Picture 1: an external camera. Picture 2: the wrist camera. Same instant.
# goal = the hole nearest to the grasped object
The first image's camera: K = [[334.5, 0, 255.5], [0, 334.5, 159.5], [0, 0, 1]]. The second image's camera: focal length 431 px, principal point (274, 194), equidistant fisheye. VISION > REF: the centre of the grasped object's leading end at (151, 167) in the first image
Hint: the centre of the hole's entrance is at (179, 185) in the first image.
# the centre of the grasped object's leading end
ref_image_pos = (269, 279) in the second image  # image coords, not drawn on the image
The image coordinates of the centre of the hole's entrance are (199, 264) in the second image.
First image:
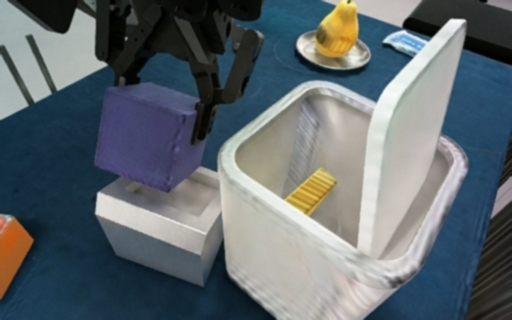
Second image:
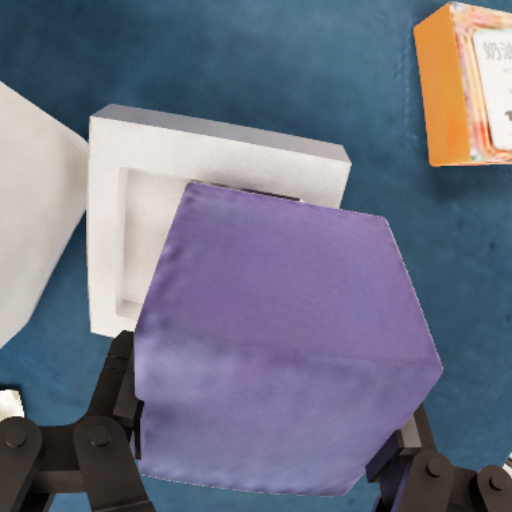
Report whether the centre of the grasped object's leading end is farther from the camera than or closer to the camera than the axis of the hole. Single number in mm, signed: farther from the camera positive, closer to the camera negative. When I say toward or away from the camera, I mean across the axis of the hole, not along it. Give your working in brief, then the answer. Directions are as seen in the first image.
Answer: The first image: leading end at (151, 167), hole at (179, 185)
The second image: leading end at (269, 279), hole at (199, 264)
Let g be the gap along the axis, d the offset away from the first image's camera, and s the offset to the right in the first image
s ≈ -28.3 mm
In the first image it looks 11.1 mm out along the axis: 0.86 g + 0.52 d + 0.03 s = 11.1
In the second image it looks 27.1 mm across the axis (right is positive): 0.45 d - 0.89 s = 27.1
Solving: g = 11.3 mm, d = 4.3 mm
So: 4.3
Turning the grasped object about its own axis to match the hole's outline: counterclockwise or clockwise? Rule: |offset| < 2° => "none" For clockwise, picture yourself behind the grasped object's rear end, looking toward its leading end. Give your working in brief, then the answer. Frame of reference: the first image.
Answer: Across its leading end, its midline runs from (118, 155) to (185, 180)
Matched to the hole, that would run from (118, 155) to (185, 179)
So it's rolled about 1° clockwise
So: none
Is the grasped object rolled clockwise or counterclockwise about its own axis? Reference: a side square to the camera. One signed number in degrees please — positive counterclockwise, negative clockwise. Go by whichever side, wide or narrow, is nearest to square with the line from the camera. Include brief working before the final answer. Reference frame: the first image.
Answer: Across its leading end, its midline runs from (118, 155) to (185, 180)
Square to the camera, that would run from (112, 160) to (188, 174)
So it's rolled about 24° clockwise
So: -24
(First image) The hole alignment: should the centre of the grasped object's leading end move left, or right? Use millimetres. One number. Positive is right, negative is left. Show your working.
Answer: Leading end at (151, 167), hole at (179, 185)
Gap along the axis ≈ 11.3 mm
Pushed straight in, it lands at (149, 177)
Its miss has a component of 30.4 px left
Scale that way ≈ 1.07 px/mm
Offset = 30.4 / 1.07 = 28.4 mm
So: 28.4
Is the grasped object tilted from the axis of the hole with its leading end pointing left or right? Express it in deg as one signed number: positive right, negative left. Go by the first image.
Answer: -1
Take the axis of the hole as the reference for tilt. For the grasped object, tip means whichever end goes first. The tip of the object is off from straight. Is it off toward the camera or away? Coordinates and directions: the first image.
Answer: toward
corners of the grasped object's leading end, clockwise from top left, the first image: (93, 166), (138, 146), (199, 168), (167, 194)
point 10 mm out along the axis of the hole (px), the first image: (181, 176)
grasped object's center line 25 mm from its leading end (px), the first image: (156, 143)
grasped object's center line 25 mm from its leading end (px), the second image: (268, 326)
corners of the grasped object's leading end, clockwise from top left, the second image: (189, 178), (387, 216), (329, 352), (172, 328)
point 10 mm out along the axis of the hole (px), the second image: (195, 278)
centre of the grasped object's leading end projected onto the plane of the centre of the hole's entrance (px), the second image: (269, 263)
